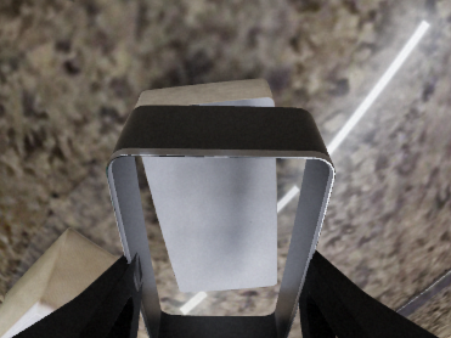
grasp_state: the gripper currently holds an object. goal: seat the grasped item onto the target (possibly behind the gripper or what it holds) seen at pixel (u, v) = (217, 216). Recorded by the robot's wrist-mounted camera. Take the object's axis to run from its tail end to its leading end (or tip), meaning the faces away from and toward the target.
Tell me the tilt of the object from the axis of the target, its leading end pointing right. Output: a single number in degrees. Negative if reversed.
1
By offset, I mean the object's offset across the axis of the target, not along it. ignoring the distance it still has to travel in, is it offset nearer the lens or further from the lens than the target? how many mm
nearer the lens, 8.7 mm
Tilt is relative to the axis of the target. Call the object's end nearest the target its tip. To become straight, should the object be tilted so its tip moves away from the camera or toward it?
It should be tilted so its tip moves away from the camera.
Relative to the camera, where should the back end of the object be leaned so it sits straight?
Toward the camera
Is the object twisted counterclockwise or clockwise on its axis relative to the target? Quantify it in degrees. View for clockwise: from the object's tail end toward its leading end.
7° clockwise
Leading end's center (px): (219, 240)
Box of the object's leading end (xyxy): [125, 104, 317, 315]
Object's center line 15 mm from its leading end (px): (218, 274)
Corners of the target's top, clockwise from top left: (128, 109), (276, 95), (277, 285), (178, 293)
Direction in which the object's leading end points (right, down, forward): [-0.01, -0.55, 0.83]
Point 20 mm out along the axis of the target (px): (217, 252)
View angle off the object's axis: 48°
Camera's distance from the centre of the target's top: 15.1 cm
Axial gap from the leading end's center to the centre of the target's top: 22.4 mm
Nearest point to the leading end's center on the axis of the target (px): (217, 257)
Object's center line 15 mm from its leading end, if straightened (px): (219, 273)
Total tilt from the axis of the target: 2°
